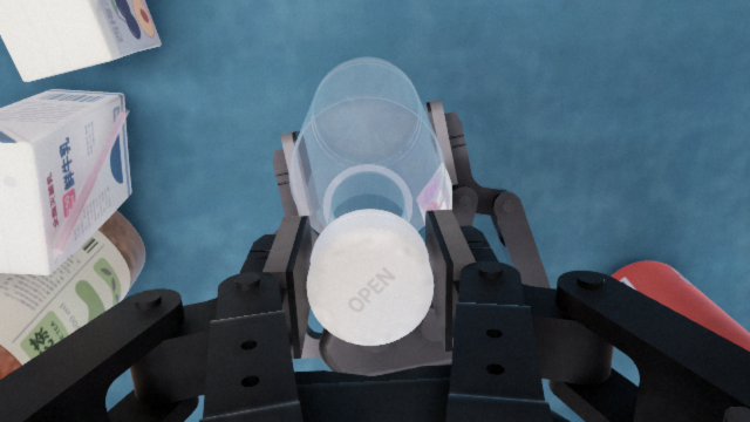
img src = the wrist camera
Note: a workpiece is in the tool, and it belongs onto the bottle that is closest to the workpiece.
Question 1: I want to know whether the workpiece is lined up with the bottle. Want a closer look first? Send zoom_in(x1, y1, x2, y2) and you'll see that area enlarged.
zoom_in(210, 110, 460, 360)
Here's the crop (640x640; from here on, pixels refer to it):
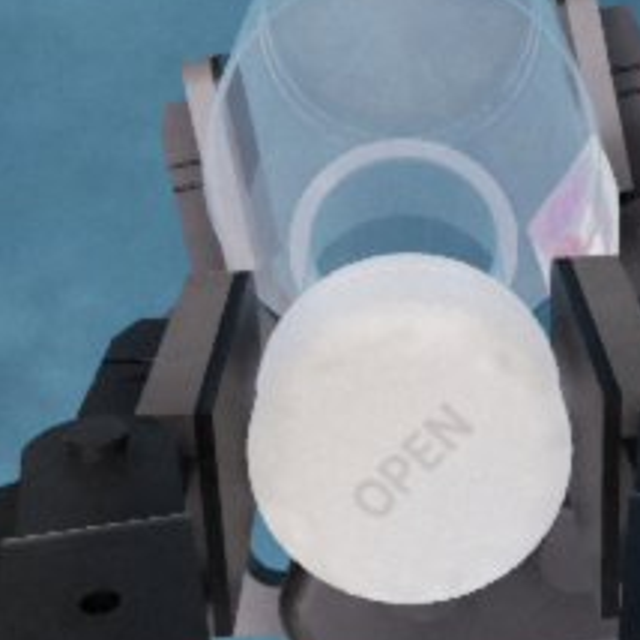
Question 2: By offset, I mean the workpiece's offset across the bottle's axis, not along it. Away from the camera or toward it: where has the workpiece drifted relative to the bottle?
Away from it
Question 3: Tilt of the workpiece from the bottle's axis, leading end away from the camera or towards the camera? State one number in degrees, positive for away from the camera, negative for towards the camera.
7
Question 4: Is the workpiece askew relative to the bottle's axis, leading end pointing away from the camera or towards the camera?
away
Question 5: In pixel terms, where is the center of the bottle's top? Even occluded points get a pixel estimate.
(404, 253)
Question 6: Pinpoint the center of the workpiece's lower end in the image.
(408, 398)
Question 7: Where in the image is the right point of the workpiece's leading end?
(559, 394)
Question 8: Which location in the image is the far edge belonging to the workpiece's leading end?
(412, 536)
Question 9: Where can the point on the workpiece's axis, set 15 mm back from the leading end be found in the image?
(409, 454)
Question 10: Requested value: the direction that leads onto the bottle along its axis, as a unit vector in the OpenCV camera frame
[-0.02, -0.39, 0.92]
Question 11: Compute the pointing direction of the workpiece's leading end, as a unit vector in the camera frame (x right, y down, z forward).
[-0.02, -0.28, 0.96]
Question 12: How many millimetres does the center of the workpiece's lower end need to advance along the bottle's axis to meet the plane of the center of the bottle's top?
35.0 mm
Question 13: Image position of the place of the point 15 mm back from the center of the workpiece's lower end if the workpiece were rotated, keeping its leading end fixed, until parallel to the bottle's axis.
(410, 469)
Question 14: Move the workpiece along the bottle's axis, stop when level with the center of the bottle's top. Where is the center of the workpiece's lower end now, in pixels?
(404, 272)
